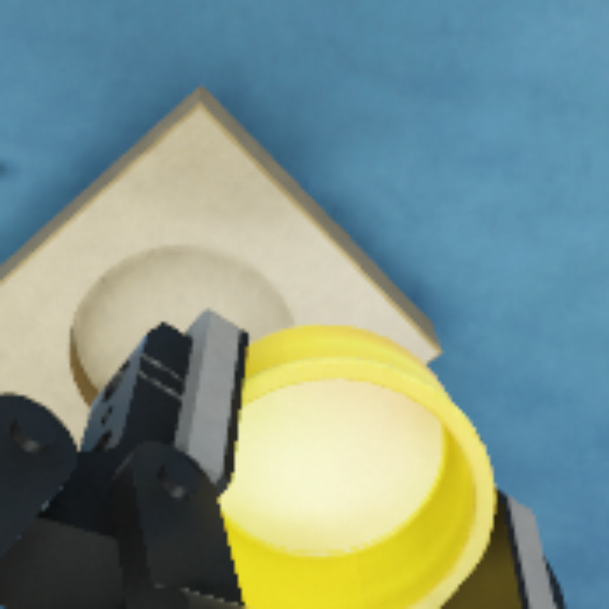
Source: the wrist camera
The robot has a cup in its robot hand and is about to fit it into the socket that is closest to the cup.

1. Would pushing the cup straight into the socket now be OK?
Not yet. Move the cup 2.41 cm left and 1.48 cm to the far side. Then push it straight in.
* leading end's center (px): (321, 443)
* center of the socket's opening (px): (183, 352)
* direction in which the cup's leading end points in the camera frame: [-0.02, -0.30, 0.95]
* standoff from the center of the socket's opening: 6.26 cm
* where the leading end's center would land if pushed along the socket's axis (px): (303, 283)
